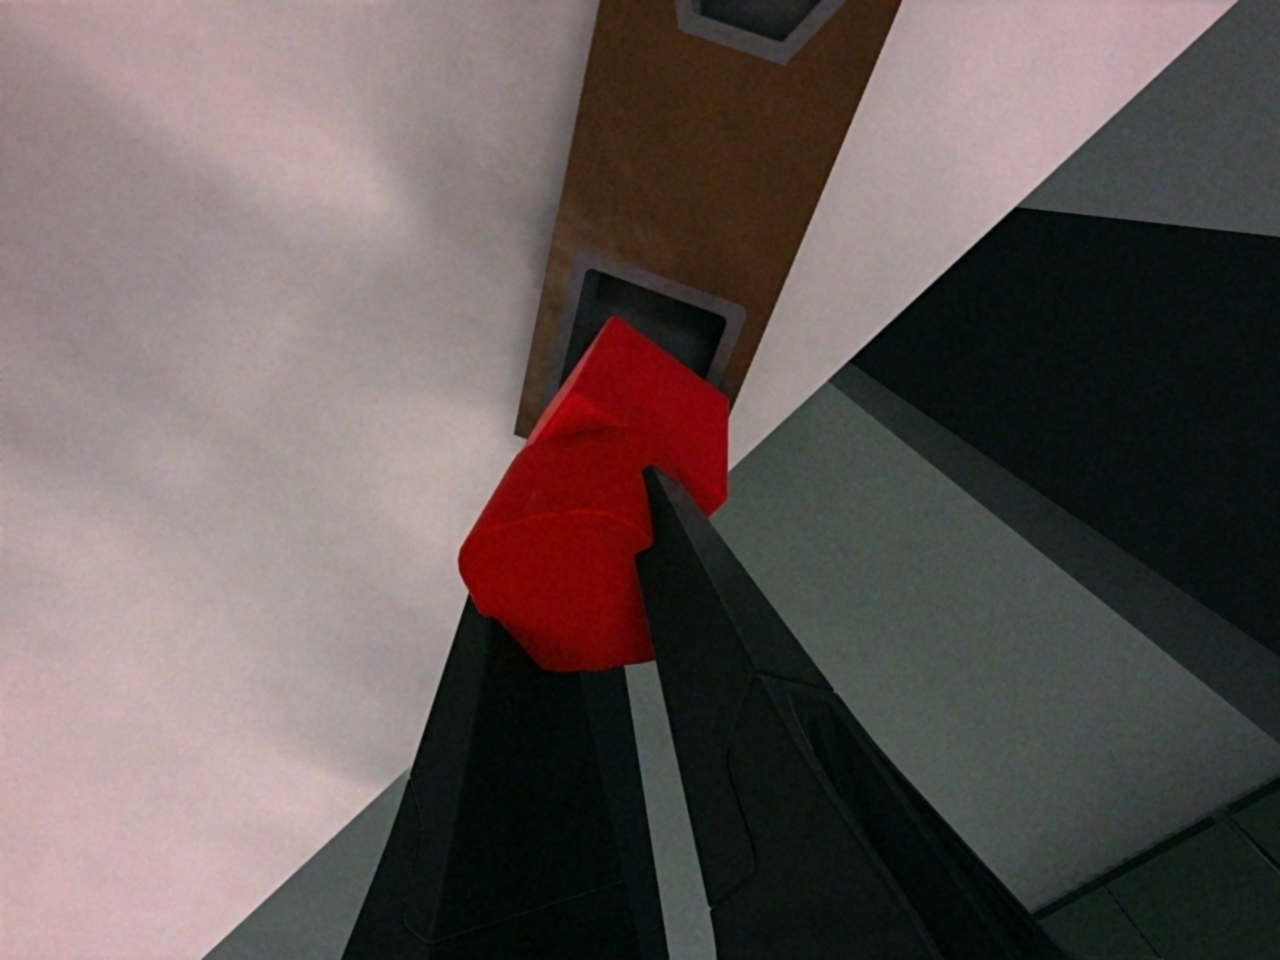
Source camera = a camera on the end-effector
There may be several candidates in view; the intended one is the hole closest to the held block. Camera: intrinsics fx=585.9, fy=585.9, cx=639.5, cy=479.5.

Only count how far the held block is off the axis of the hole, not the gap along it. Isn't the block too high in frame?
No
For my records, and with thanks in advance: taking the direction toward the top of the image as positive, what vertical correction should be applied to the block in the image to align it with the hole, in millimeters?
+9.2 mm
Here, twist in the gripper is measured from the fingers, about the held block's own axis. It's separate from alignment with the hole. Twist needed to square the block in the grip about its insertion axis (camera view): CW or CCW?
CW
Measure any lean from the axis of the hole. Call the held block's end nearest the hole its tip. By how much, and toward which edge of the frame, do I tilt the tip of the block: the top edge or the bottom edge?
5° toward the bottom edge
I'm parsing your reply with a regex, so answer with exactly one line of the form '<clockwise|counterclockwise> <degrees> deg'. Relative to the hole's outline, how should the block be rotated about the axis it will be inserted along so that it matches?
counterclockwise 19 deg
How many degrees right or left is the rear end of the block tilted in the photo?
6° right.
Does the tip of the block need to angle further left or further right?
Further right
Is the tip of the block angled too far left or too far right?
Too far left
